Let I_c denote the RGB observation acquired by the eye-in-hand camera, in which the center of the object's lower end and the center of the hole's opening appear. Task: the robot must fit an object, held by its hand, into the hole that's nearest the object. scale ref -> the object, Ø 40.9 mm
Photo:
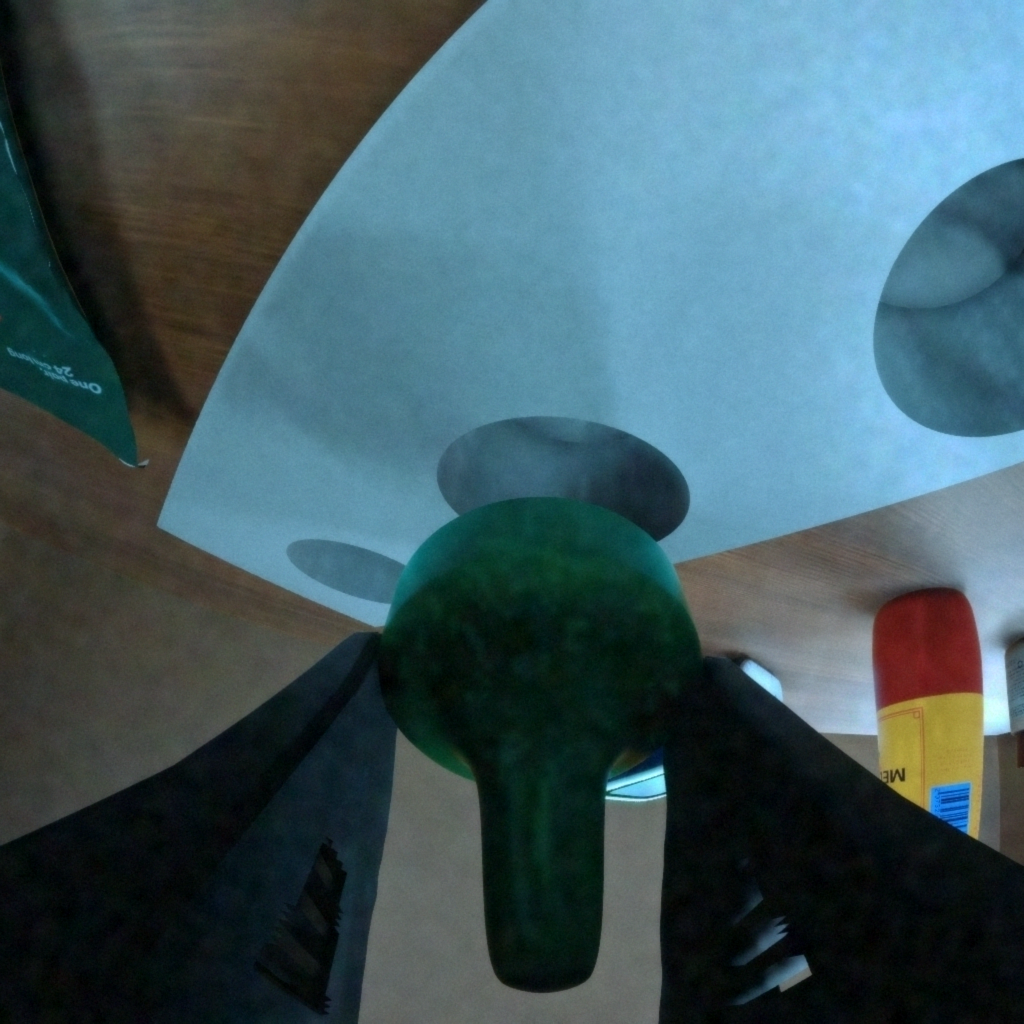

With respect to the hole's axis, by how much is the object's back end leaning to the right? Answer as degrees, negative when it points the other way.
6
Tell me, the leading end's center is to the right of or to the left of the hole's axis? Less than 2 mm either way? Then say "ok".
ok
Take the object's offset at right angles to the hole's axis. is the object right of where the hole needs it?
no
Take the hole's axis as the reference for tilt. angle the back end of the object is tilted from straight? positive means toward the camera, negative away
+34°
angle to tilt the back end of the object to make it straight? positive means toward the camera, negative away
-34°
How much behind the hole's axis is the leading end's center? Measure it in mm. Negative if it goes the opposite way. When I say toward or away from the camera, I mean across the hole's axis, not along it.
-3
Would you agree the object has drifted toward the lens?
Yes
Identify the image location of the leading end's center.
[538, 629]
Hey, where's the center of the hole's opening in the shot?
[561, 500]
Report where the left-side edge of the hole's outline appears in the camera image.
[437, 483]
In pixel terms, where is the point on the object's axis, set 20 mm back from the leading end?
[540, 741]
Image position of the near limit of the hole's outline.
[572, 418]
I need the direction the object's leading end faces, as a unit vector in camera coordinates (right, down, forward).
[0.03, -0.44, 0.90]
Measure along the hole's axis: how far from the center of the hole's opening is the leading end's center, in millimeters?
23 mm
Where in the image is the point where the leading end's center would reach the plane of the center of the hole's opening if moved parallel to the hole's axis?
[559, 490]
